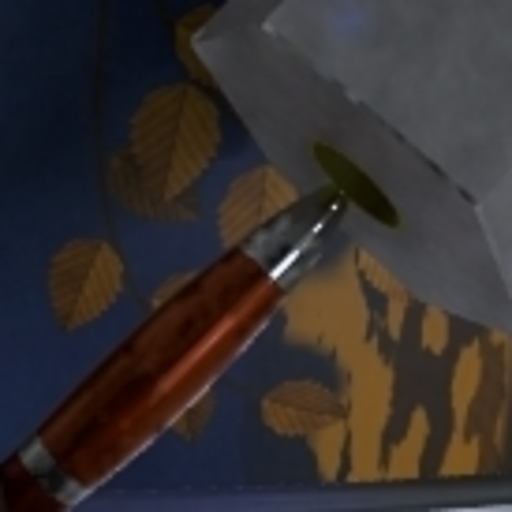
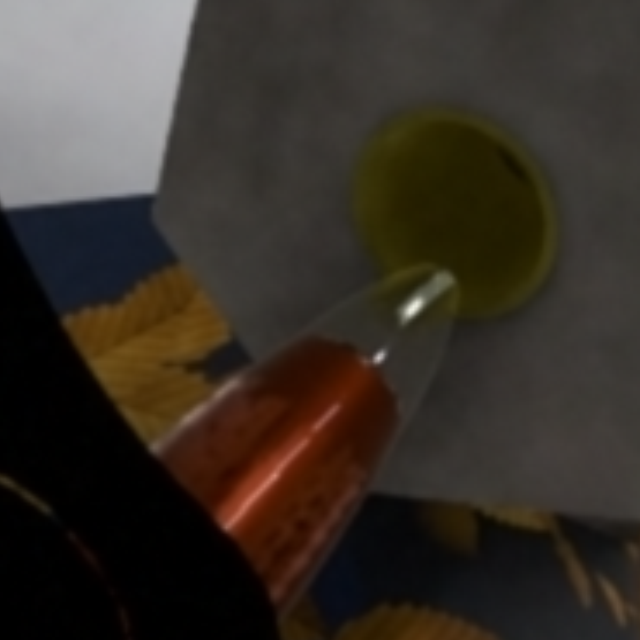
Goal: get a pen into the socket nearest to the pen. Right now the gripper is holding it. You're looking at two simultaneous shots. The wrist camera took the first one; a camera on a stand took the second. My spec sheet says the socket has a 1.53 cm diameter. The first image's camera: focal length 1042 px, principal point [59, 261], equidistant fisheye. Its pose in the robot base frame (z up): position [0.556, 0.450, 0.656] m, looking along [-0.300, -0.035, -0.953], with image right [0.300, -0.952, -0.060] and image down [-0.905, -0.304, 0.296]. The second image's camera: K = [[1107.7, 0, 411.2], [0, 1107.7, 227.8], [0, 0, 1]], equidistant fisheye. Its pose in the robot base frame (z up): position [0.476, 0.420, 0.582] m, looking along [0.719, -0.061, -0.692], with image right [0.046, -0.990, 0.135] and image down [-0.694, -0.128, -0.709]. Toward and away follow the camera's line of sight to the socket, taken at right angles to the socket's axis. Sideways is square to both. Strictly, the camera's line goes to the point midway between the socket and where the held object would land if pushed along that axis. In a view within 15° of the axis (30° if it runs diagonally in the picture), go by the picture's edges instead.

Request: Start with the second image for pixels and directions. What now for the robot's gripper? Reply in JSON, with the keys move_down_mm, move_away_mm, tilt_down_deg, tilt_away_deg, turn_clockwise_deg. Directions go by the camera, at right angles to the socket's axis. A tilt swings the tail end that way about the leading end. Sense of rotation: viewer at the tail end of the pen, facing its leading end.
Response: {"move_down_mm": -3.2, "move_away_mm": -4.5, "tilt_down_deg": -4, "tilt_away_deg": -7, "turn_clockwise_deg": 0}
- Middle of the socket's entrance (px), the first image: [355, 185]
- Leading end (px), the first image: [341, 191]
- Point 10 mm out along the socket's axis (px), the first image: [304, 239]
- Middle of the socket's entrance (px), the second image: [450, 216]
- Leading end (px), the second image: [438, 282]
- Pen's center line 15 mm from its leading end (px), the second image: [337, 394]
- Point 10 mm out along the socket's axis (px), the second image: [388, 267]
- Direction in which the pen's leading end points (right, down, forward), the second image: [0.47, -0.47, 0.74]
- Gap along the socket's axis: 0.06 cm
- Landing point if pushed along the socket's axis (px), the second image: [441, 279]
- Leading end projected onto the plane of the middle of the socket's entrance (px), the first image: [344, 188]
